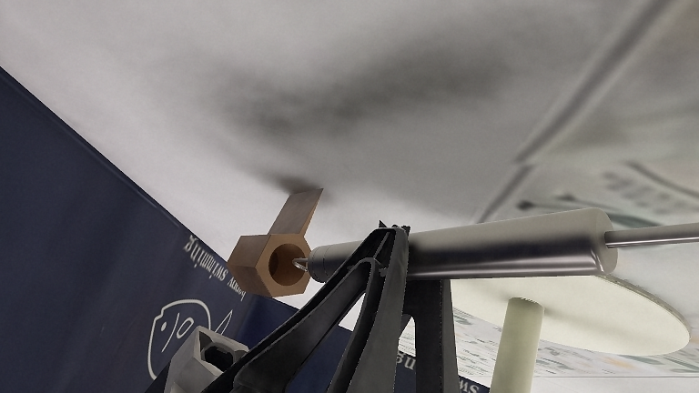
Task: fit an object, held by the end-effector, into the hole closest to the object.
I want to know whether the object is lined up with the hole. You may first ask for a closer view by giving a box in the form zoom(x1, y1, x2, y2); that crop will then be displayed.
zoom(240, 190, 370, 320)
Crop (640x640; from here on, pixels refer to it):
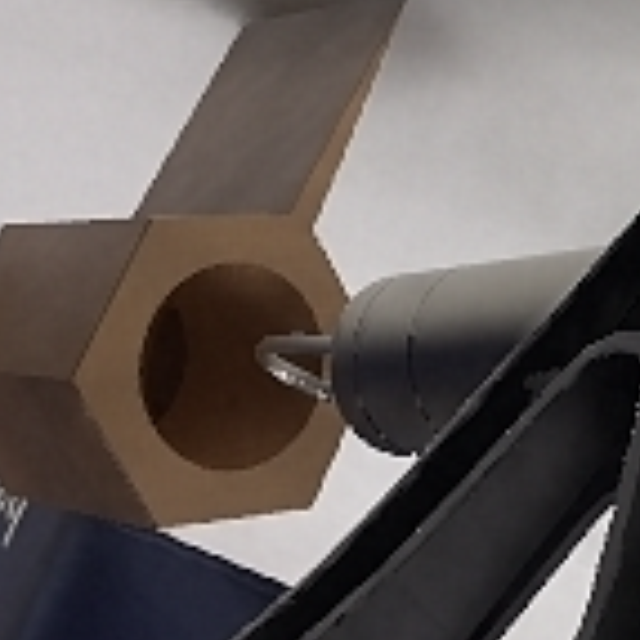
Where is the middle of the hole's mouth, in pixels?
[234, 365]
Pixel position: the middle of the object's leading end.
[286, 375]
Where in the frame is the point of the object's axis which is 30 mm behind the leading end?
[496, 356]
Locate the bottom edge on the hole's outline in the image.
[223, 471]
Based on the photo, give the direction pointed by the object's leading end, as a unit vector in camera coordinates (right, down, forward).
[-0.65, 0.18, 0.73]
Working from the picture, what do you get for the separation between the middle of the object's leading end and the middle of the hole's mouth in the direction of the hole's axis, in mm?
10.1 mm
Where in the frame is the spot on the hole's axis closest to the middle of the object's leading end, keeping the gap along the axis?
[286, 370]
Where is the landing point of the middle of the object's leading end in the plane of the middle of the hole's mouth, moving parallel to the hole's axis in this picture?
[234, 370]
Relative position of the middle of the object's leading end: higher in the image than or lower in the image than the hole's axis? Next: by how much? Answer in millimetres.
Lower, 0.5 mm
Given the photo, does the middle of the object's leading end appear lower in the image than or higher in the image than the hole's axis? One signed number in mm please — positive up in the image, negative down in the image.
-0.5
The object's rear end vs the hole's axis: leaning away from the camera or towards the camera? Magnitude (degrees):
Away, 4°
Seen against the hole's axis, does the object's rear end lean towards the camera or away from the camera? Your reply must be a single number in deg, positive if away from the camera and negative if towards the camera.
+4
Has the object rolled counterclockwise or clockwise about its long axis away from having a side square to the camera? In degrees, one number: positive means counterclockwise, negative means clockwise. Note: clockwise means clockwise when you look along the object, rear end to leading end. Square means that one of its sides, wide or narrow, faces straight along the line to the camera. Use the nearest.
-29
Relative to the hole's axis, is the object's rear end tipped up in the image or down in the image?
Up
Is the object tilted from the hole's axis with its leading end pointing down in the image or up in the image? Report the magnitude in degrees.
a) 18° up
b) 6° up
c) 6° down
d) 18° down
c
